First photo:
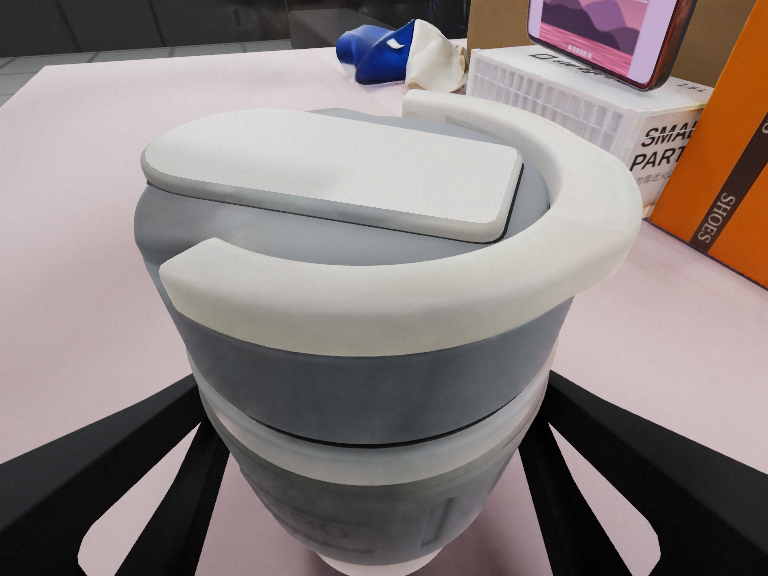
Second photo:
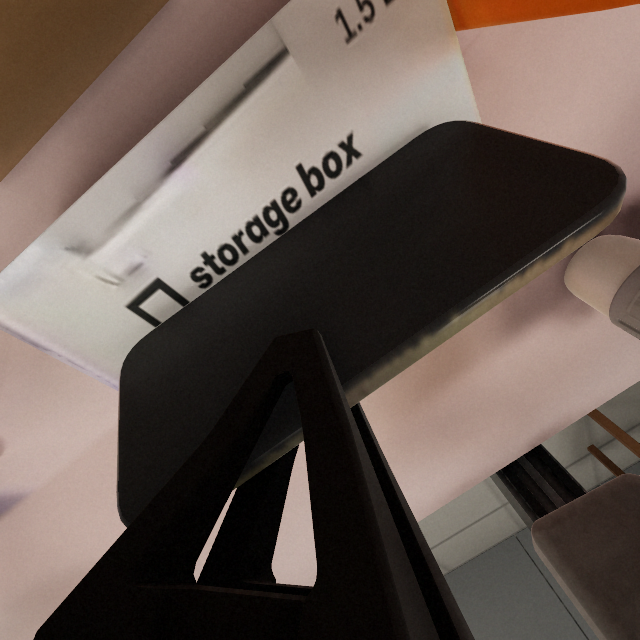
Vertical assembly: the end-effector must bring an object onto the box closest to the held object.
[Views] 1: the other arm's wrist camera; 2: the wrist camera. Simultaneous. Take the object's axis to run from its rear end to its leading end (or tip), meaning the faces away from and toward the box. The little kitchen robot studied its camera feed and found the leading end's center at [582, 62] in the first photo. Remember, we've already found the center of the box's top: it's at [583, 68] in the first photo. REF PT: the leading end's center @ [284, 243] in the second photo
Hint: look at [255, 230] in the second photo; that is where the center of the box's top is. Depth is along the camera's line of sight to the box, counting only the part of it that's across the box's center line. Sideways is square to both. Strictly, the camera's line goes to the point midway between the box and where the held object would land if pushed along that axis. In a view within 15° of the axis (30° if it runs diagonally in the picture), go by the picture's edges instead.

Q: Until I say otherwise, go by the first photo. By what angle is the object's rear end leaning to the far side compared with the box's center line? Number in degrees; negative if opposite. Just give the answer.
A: -9
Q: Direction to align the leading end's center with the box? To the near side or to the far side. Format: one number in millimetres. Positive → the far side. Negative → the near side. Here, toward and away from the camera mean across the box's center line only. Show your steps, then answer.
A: The first photo: leading end at [582, 62], box at [583, 68]
The second photo: leading end at [284, 243], box at [255, 230]
Let g be the gap along the axis, d the offset away from the first photo's camera, and s the offset to the right in the first photo
s ≈ -2.4 mm
In the first photo it looks 4.3 mm out along the axis: 0.98 g + 0.19 d = 4.3
In the second photo it looks 9.3 mm across the axis (right is positive): -0.91 d + 0.41 s = 9.3
Solving: g = 6.6 mm, d = -11.3 mm
Answer: 11.3
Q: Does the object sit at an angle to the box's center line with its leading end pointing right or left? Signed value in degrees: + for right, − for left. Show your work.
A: Leading end at [582, 62]
30 mm back along its center line: [590, 20]
If it were straight, that would be at [595, 19]
The difference has a component of 3.9 px left
At about 1.39 px/mm, that's 3.9 / 1.39 = 2.8 mm
Its rear end leans asin(2.8 / 30) = 5° that way, so its leading end points right
Answer: 5
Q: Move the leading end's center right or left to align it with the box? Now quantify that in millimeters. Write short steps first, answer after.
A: Leading end at [582, 62], box at [583, 68]
Gap along the axis ≈ 6.6 mm
Pushed straight on, it lands at [579, 71]
Its miss has a component of 3.0 px left
Scale that way ≈ 1.26 px/mm
Offset = 3.0 / 1.26 = 2.4 mm
Answer: right, 2.4 mm
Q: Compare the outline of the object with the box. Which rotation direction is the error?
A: Clockwise
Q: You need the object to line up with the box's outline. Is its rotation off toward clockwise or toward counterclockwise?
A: It's off toward clockwise.
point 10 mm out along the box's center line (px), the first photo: [587, 55]
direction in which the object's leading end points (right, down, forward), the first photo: [0.16, 0.66, 0.73]
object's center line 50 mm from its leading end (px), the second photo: [336, 315]
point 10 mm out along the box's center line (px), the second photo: [258, 238]
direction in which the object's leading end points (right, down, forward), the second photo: [-0.40, -0.60, 0.69]
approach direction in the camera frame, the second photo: [-0.27, -0.53, 0.80]
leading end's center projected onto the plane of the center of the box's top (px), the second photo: [281, 238]
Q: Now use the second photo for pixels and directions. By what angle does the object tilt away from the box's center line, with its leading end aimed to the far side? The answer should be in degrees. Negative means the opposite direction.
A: -9
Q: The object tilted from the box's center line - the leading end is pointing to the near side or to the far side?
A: near side
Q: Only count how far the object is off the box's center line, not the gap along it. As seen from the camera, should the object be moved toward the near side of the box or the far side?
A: near
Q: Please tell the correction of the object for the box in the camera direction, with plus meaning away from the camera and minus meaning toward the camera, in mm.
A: -7.6 mm
